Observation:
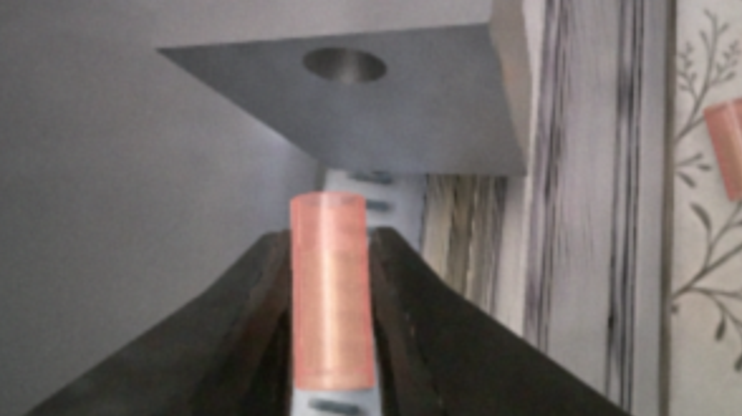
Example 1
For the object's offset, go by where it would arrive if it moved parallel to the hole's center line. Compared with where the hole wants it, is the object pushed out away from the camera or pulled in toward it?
Pulled in
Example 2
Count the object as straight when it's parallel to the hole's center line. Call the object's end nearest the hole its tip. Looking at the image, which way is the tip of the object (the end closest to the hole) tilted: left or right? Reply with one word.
left
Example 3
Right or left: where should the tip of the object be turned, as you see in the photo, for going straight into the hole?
right
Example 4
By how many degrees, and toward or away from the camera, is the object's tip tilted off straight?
3.5 degrees, away from the camera.
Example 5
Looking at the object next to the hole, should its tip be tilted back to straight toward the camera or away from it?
Its tip should be tilted back toward the camera.
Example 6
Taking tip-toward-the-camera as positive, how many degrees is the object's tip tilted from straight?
-3.5 degrees
